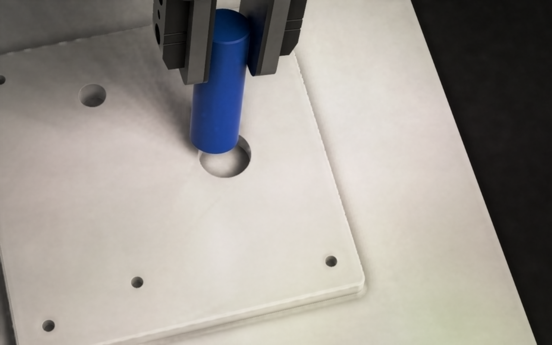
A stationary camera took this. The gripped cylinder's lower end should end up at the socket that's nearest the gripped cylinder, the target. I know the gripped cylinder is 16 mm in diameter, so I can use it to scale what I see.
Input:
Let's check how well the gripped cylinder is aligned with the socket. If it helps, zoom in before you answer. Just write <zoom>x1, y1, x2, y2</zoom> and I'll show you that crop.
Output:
<zoom>70, 0, 340, 270</zoom>
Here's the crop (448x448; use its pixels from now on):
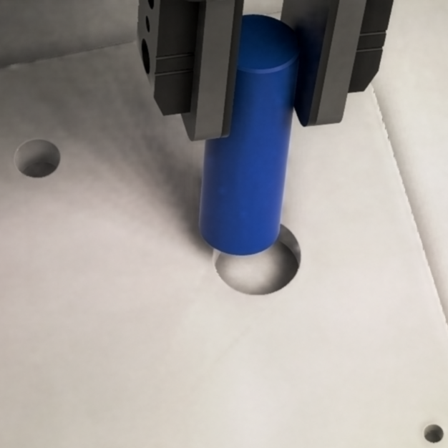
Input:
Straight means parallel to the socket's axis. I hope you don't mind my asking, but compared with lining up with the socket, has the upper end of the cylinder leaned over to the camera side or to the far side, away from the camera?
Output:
Far side
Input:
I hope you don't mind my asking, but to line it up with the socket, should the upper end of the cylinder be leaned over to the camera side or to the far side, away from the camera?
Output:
Camera side
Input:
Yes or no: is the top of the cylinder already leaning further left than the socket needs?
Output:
no
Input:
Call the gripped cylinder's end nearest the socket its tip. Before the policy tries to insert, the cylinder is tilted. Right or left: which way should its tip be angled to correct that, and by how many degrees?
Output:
Right, 4 degrees
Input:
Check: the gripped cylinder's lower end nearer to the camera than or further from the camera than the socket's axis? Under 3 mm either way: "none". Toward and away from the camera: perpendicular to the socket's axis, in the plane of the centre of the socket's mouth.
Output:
further
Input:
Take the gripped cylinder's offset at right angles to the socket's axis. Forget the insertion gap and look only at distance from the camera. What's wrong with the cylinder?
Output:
Too far from the camera.
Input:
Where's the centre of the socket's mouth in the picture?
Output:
[256, 255]
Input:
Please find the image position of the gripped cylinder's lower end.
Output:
[239, 227]
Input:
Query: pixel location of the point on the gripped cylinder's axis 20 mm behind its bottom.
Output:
[246, 155]
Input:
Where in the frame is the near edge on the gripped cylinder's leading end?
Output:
[239, 257]
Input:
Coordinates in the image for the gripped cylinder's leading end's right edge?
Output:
[279, 229]
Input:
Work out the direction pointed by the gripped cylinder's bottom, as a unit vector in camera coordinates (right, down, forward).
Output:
[-0.10, 0.67, 0.73]
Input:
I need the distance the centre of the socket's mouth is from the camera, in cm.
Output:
43.9 cm
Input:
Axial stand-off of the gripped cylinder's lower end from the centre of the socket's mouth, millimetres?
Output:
2 mm
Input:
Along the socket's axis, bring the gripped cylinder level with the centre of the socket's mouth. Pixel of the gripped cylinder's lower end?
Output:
[239, 233]
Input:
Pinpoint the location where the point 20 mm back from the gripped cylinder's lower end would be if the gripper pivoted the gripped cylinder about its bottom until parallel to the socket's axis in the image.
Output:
[238, 177]
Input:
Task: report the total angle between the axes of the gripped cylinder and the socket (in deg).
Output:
16
